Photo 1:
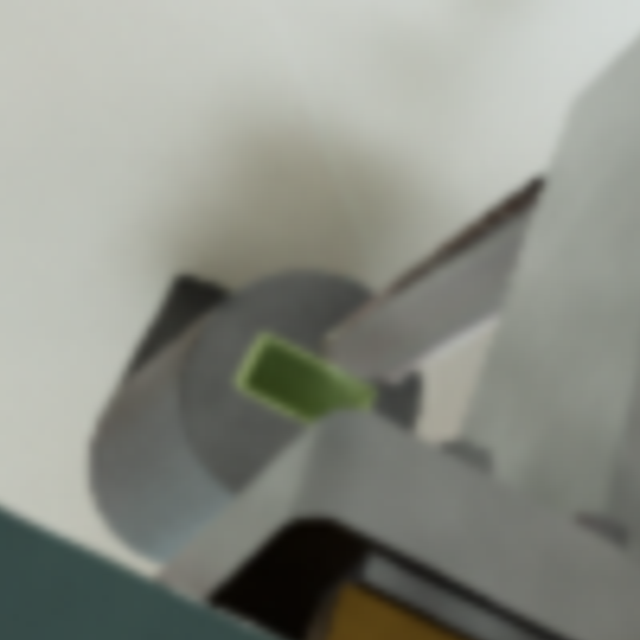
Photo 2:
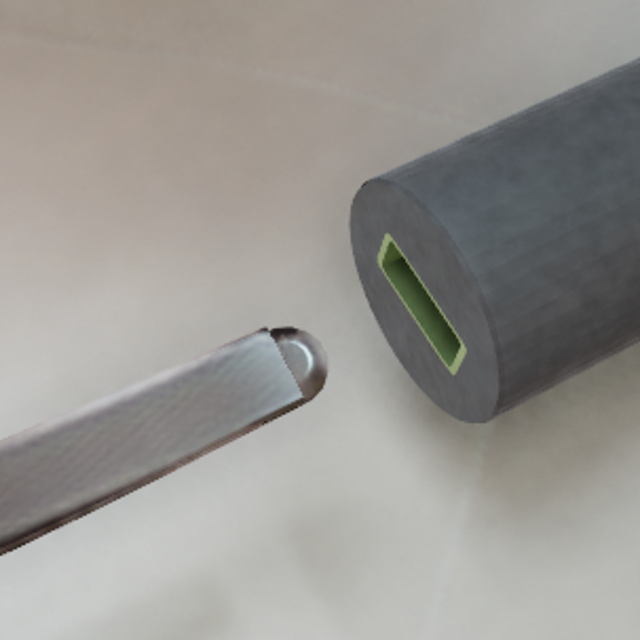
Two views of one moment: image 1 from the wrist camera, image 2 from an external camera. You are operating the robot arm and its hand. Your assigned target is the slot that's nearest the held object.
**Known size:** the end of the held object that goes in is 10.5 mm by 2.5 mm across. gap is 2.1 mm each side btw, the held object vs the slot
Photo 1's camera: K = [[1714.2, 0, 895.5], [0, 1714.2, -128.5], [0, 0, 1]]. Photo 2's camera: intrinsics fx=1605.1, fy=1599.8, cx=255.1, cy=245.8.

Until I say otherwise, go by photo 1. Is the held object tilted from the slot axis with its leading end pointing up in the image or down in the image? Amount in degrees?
6.5° down

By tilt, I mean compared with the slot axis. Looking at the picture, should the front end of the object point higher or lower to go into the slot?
higher

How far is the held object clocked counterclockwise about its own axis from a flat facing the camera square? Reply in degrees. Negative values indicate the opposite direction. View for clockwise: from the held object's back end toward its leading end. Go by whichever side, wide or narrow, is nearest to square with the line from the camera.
29.8

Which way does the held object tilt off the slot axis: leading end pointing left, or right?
left

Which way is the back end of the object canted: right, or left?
It's canted right.

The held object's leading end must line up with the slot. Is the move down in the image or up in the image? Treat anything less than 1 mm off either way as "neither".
neither

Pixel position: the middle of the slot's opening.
(307, 388)

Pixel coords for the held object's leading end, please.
(341, 370)

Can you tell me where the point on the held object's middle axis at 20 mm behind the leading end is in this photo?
(423, 314)

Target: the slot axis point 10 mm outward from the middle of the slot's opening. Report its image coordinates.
(335, 370)

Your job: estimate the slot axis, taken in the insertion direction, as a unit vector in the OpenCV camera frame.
[-0.57, 0.42, 0.70]

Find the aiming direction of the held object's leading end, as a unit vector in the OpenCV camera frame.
[-0.65, 0.49, 0.59]

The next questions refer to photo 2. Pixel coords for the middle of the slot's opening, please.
(420, 304)

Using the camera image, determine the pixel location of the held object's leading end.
(323, 347)

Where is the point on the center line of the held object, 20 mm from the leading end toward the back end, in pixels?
(157, 427)

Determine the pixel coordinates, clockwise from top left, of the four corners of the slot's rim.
(390, 238), (462, 344), (449, 369), (380, 266)

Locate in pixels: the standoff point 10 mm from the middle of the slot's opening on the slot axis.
(344, 341)

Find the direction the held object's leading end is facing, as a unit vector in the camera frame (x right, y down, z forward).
[0.90, -0.41, 0.17]

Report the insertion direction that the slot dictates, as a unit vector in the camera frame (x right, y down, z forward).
[0.86, -0.40, 0.31]

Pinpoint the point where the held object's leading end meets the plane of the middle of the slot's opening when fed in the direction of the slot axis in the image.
(420, 300)

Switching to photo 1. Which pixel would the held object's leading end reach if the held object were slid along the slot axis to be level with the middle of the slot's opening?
(306, 392)

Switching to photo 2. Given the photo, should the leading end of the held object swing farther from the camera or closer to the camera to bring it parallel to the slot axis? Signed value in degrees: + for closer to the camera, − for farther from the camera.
-8.5
